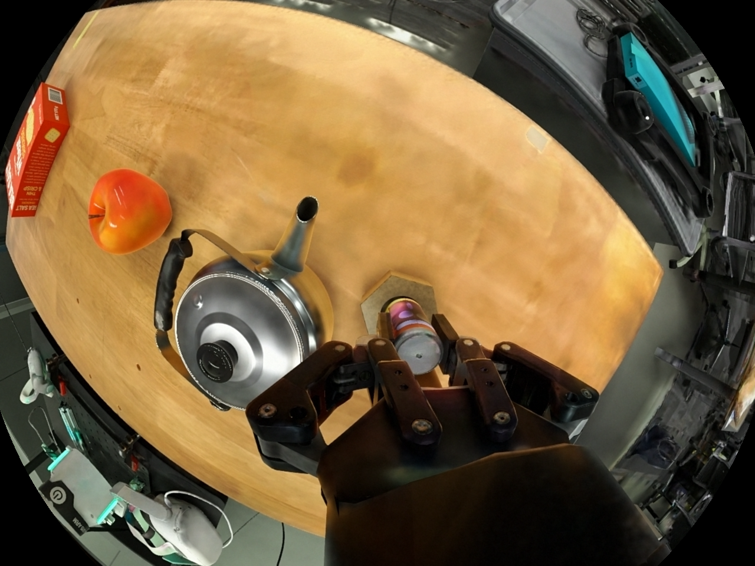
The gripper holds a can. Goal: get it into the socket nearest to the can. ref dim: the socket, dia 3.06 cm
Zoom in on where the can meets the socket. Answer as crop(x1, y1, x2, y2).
crop(350, 250, 460, 360)
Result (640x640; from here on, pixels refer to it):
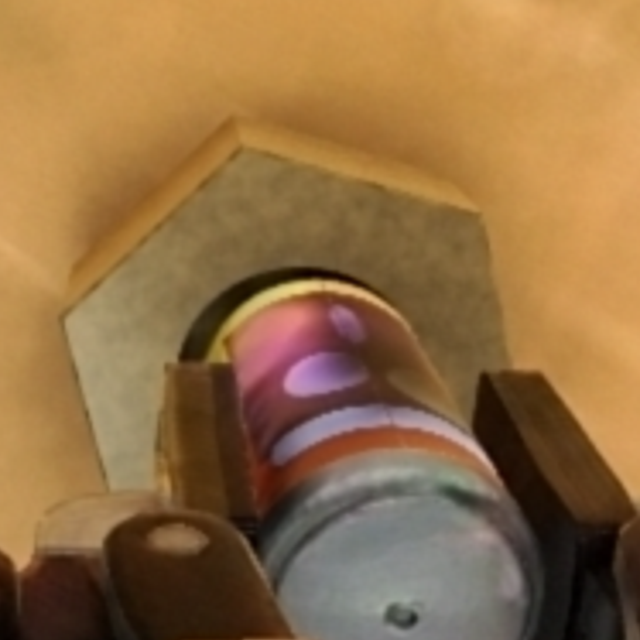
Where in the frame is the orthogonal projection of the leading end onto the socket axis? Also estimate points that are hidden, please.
[300, 387]
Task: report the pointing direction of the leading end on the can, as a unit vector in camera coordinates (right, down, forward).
[-0.03, -0.28, 0.96]
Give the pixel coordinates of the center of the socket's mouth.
[299, 384]
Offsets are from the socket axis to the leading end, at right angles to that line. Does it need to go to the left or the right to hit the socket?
left
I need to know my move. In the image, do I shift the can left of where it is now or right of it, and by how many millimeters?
Left of it, 1.7 mm
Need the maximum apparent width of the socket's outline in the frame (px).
248
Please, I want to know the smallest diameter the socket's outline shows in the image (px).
229
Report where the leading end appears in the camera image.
[312, 380]
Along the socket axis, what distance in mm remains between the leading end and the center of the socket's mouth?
1.2 mm
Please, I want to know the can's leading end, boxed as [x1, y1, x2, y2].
[201, 276, 421, 479]
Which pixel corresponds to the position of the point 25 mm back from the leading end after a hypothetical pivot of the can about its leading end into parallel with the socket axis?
[332, 449]
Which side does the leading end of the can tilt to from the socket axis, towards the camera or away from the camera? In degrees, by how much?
6 degrees towards
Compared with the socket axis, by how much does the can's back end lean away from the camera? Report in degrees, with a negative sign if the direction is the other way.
6
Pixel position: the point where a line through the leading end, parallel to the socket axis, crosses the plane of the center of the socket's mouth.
[311, 377]
